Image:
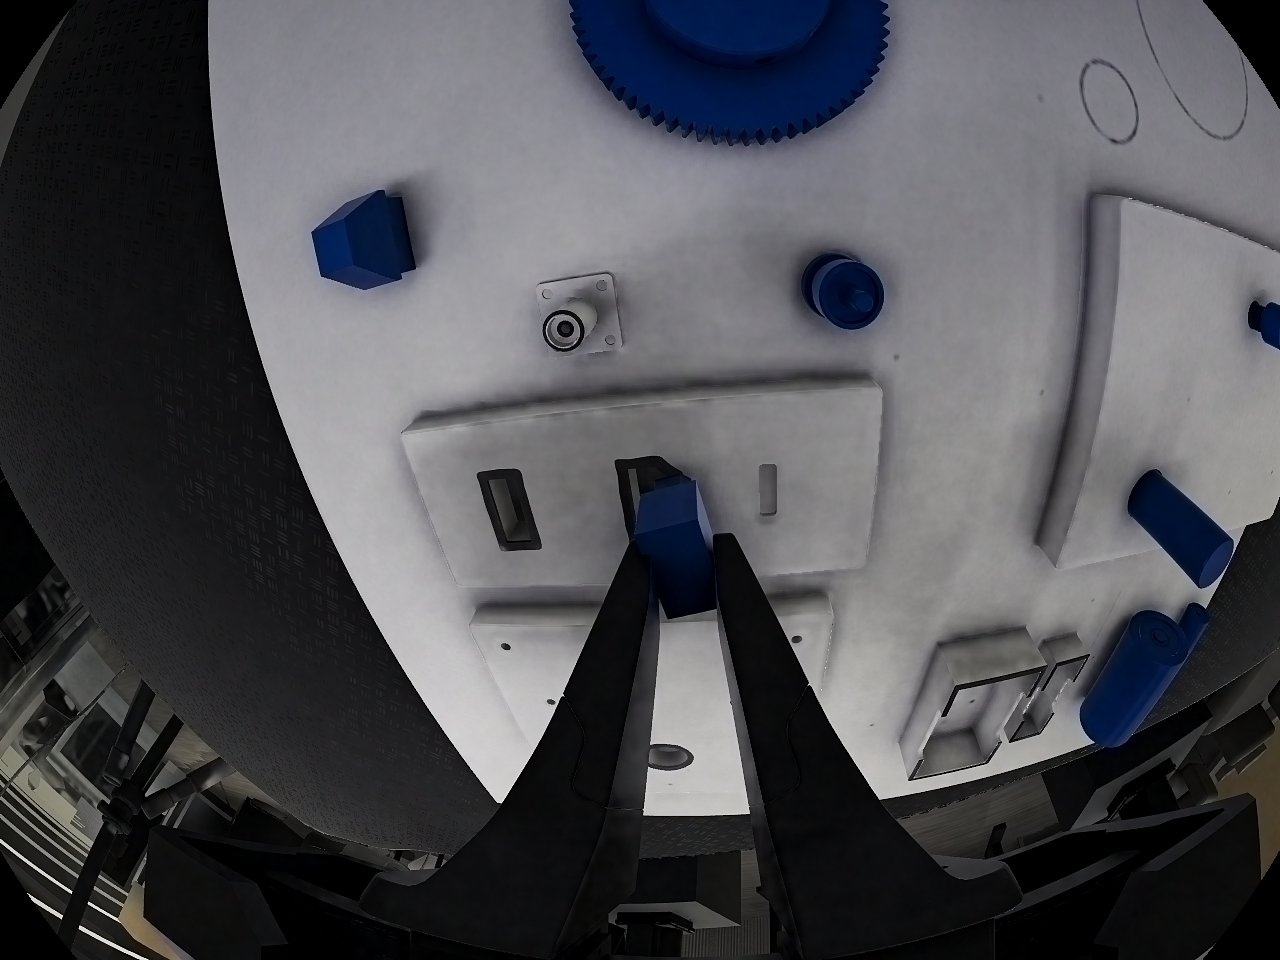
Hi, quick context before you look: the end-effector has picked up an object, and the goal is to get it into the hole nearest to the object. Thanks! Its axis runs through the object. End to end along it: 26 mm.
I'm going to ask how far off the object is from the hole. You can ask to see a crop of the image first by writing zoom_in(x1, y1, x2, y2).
zoom_in(580, 450, 810, 680)
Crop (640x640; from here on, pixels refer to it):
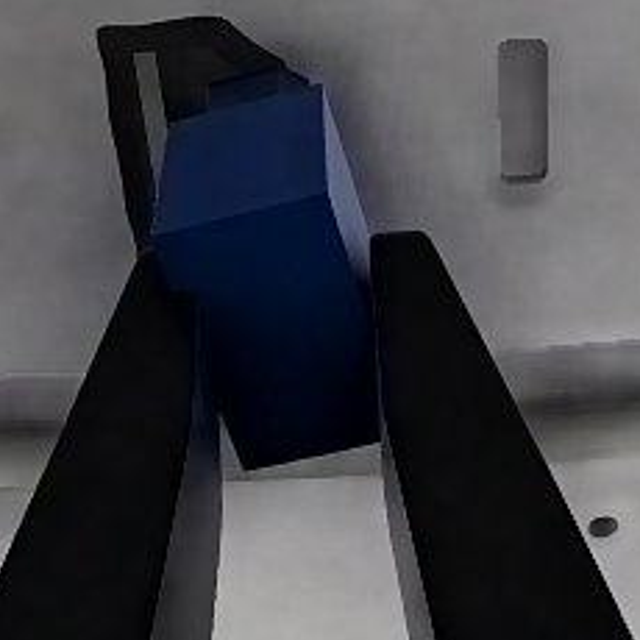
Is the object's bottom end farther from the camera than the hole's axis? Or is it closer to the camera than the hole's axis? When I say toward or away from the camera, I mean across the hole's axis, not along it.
closer
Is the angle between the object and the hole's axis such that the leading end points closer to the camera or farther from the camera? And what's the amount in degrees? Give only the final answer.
farther, 3.6 degrees
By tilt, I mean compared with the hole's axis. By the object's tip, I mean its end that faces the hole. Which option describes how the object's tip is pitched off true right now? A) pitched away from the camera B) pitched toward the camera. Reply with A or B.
A
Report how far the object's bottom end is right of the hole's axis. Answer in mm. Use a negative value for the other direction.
+7
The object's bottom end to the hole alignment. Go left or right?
left
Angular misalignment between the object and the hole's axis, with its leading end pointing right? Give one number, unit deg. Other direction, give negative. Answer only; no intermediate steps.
-0.9
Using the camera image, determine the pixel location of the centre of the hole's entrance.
(203, 143)
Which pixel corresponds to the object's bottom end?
(284, 156)
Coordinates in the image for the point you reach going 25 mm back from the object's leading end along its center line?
(283, 330)
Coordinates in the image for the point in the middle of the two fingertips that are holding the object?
(274, 273)
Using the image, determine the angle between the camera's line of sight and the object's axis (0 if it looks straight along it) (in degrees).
28.7 degrees
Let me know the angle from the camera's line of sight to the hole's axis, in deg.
31.9 degrees
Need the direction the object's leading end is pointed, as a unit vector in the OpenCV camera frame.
[0.07, -0.43, 0.90]
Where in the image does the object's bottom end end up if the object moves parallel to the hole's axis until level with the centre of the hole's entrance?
(285, 140)
